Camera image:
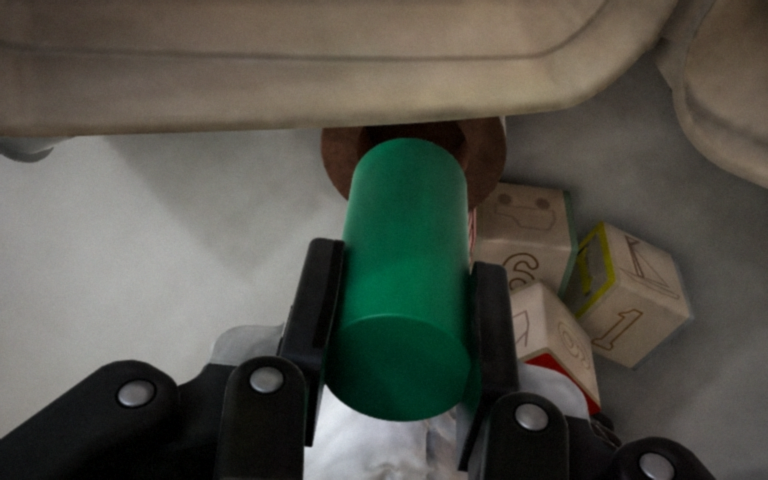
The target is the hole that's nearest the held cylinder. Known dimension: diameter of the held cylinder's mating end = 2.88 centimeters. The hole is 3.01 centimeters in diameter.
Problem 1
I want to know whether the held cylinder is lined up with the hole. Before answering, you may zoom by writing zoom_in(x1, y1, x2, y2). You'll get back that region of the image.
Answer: zoom_in(220, 0, 650, 430)
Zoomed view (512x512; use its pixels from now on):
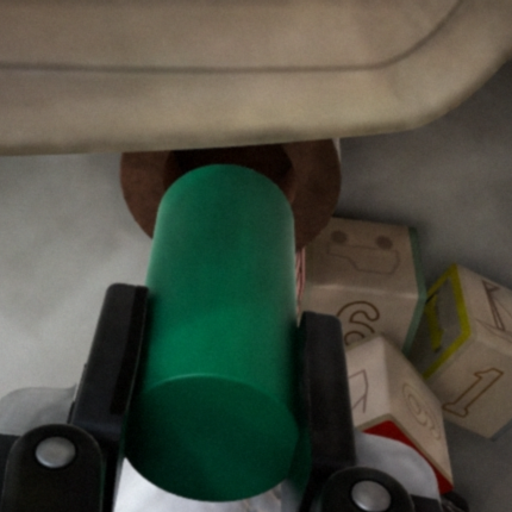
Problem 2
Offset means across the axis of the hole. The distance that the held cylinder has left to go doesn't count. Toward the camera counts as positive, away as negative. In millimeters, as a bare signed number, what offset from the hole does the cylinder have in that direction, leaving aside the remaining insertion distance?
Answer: 0.8
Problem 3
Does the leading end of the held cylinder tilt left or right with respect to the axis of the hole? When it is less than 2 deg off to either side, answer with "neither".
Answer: neither
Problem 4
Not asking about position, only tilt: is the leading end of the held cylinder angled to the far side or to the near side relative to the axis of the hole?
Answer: far side
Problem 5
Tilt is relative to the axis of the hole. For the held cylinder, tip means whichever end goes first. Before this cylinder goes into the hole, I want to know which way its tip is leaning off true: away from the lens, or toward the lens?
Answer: Away from the lens
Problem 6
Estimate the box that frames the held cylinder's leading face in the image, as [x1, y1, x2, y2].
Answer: [157, 163, 294, 279]
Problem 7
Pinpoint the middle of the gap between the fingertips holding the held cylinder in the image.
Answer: [217, 341]
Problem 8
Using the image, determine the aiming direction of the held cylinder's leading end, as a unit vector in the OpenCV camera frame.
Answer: [0.07, -0.61, 0.79]
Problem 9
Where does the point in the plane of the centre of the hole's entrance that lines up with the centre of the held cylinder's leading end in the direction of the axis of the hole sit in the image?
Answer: [230, 180]
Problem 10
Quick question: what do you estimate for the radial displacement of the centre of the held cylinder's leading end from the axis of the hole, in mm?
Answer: 0.8
